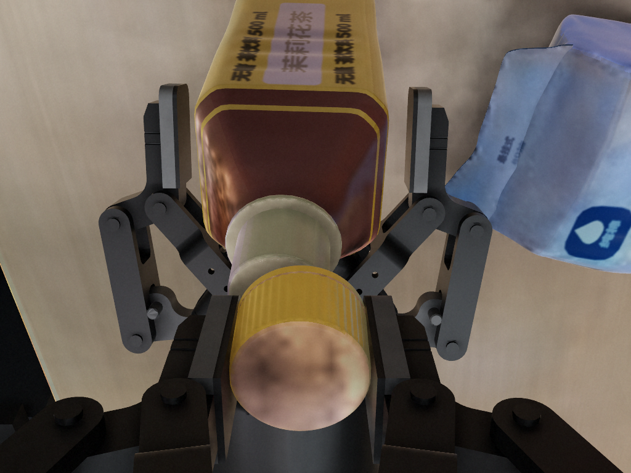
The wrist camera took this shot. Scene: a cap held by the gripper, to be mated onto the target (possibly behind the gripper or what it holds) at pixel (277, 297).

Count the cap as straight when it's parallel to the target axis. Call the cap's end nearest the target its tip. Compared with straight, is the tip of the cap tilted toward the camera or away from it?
The tip is tilted 7.5° away from the camera.
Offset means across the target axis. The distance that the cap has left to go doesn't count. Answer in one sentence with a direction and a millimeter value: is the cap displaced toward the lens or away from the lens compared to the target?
It is displaced 2.6 mm away from the lens.
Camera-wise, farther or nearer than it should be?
Farther
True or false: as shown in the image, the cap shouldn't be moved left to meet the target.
False
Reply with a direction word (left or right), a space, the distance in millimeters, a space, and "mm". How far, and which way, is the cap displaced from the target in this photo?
right 6.3 mm
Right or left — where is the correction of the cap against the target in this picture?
Left
